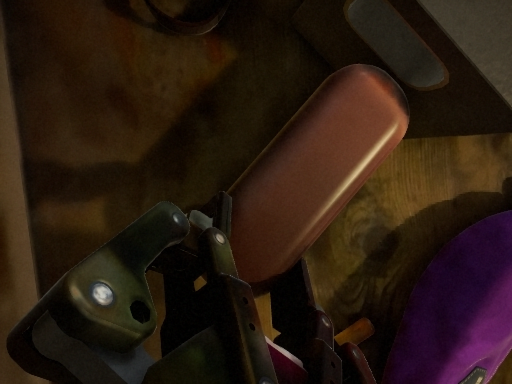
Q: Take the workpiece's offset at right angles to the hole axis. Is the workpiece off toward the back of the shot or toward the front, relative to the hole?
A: Toward the back

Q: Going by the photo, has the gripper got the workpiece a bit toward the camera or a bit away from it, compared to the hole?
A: A bit away from the camera, 24.8 mm.

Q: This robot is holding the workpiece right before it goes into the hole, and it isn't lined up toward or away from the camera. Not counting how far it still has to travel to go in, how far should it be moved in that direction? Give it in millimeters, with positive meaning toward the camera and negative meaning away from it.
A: +24.8 mm
